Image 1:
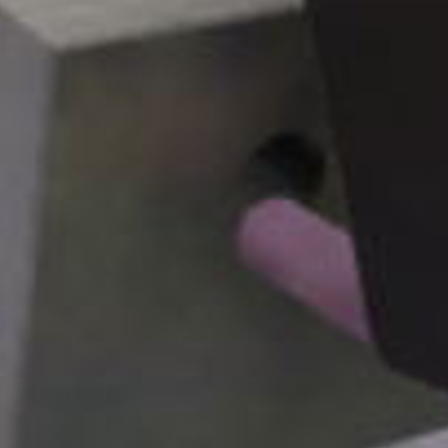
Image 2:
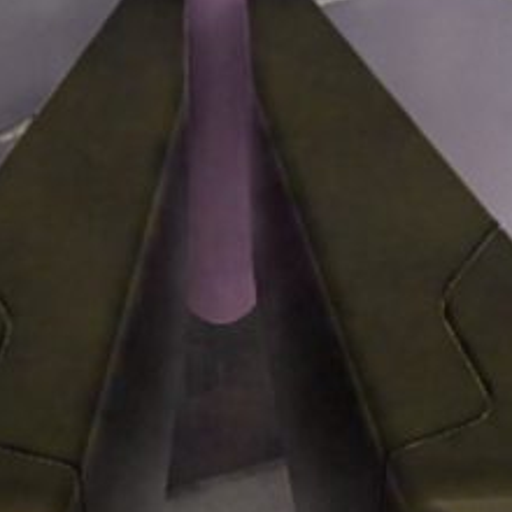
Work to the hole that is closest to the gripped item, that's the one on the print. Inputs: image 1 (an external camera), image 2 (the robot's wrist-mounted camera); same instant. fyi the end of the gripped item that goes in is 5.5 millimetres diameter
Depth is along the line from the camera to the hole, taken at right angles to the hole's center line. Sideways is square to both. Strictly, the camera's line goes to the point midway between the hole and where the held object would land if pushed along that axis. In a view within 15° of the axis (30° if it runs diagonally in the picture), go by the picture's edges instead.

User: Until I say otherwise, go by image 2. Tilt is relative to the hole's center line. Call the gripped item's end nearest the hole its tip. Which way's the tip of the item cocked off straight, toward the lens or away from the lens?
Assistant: Away
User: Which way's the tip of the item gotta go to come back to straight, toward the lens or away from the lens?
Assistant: Toward
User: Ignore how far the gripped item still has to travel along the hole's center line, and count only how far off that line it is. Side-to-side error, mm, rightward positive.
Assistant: 4 mm
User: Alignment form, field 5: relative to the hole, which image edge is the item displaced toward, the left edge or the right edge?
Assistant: Right edge
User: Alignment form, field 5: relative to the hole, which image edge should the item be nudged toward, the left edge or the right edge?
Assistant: Left edge
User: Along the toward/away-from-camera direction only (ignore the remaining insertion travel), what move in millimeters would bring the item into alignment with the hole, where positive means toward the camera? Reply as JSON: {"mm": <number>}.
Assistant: {"mm": 2}
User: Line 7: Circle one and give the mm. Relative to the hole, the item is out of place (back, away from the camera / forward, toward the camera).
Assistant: Back, away from the camera, 2 mm
